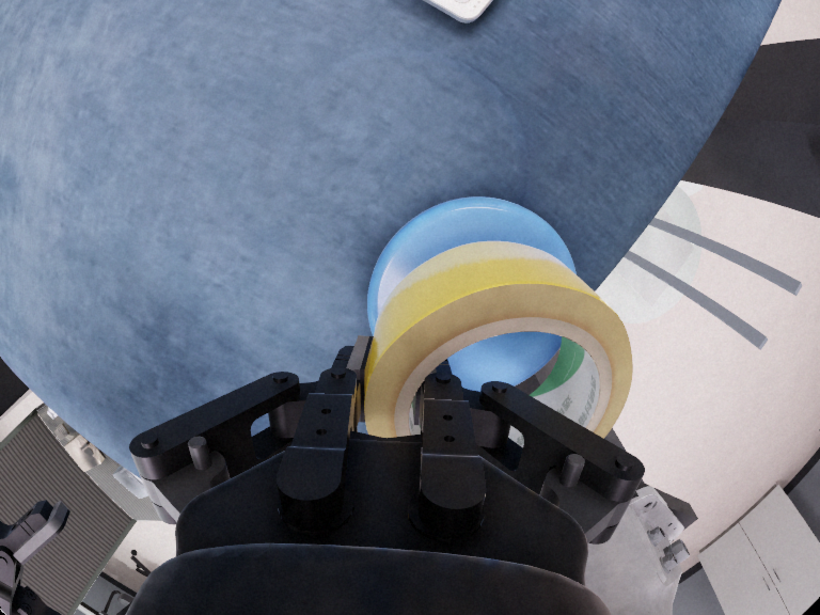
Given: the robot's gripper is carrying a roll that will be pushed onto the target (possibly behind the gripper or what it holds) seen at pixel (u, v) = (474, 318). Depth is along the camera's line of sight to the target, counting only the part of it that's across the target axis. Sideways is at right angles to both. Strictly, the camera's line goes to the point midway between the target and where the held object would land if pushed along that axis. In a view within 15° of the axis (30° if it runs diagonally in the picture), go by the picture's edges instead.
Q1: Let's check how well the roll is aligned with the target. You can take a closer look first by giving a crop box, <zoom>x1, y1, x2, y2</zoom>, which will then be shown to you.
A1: <zoom>300, 170, 610, 480</zoom>
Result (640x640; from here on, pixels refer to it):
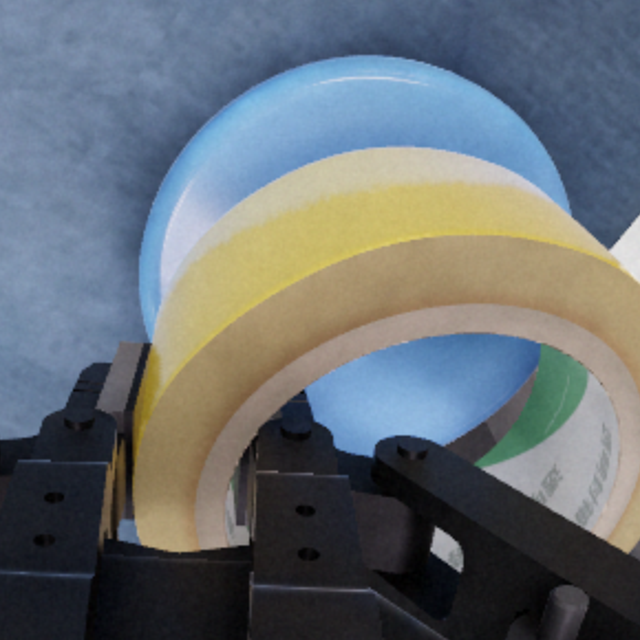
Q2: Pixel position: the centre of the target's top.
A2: [361, 305]
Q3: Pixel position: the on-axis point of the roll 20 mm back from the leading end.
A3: [402, 419]
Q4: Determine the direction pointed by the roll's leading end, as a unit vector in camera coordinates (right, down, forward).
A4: [-0.01, -0.45, 0.89]
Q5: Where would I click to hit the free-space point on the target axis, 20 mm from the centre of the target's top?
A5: [375, 346]
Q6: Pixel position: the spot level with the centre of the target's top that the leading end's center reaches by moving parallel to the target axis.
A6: [380, 355]
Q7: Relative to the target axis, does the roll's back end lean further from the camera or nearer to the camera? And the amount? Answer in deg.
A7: further, 3°
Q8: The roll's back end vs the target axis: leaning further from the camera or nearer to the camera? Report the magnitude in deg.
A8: further, 3°
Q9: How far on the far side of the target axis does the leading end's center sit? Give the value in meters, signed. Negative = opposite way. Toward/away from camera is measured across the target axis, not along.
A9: 0.0147
